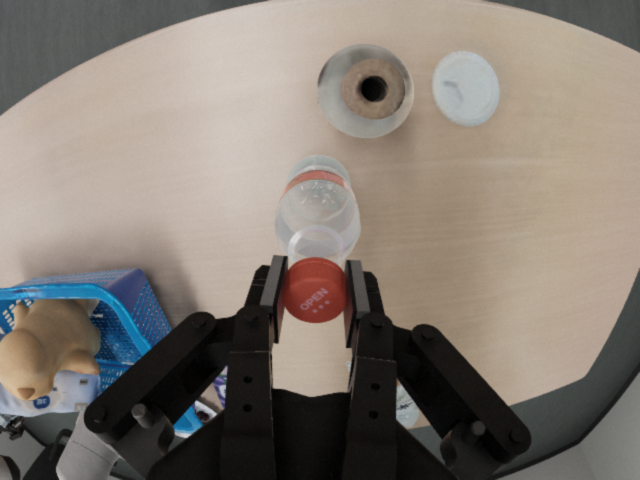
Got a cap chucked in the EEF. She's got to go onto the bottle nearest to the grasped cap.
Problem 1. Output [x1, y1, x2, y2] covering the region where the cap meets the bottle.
[270, 210, 390, 330]
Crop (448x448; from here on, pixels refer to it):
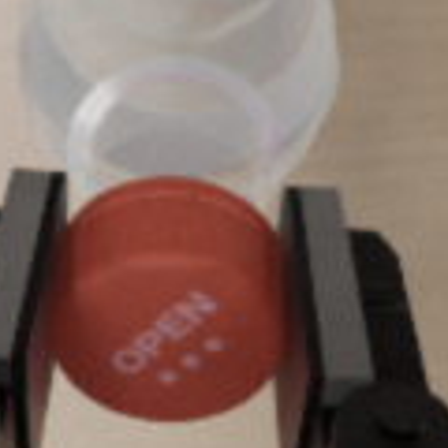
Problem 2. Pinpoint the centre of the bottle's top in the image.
(174, 158)
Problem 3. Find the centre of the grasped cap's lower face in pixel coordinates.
(170, 267)
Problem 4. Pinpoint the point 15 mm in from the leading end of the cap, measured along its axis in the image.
(166, 348)
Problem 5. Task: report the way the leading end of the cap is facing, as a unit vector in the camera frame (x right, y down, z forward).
[0.02, -0.53, 0.85]
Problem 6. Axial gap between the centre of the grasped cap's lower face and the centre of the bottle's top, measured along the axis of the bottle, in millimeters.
25 mm
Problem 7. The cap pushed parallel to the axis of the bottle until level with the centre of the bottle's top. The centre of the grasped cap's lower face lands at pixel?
(173, 169)
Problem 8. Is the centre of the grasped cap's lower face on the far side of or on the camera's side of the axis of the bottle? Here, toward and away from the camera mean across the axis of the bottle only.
far side
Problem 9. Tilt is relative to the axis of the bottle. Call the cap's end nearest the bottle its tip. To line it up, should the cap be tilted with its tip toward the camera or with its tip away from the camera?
Tilt it 6° with its tip away from the camera.
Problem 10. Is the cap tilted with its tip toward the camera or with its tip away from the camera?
It's tilted 6° with its tip toward the camera.
